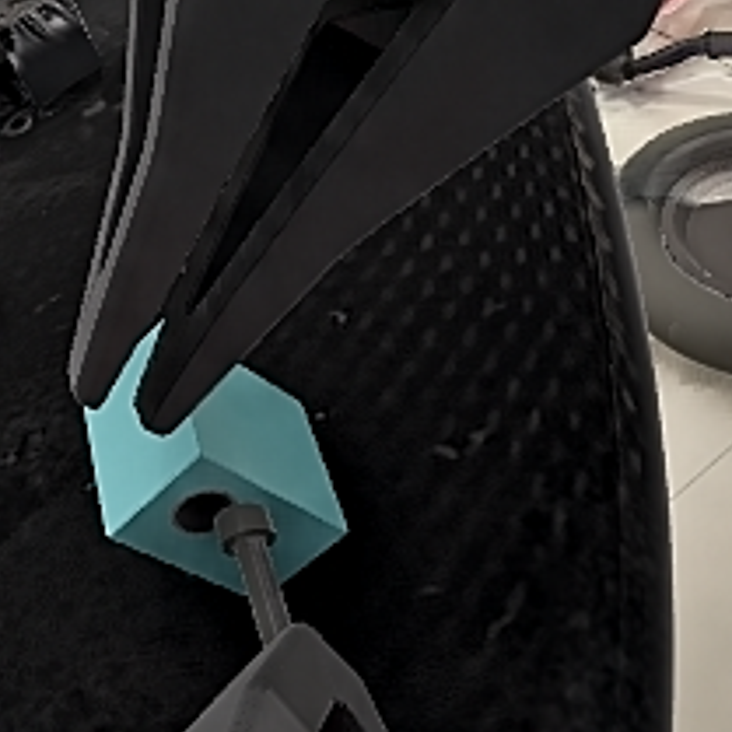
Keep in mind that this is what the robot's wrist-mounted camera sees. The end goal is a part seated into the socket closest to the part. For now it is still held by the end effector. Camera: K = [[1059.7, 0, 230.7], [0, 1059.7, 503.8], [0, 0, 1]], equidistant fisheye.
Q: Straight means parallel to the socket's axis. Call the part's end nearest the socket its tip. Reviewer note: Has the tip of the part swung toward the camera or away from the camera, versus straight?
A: The tip has swung 9° toward the camera.
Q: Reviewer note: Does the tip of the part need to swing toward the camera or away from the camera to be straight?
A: The tip needs to swing 9° away from the camera.
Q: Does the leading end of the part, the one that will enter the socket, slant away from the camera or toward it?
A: toward
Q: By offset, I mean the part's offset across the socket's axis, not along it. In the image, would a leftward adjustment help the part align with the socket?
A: Yes
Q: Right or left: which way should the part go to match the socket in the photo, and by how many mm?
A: Left, 5 mm
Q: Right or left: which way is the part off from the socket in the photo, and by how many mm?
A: Right, 5 mm
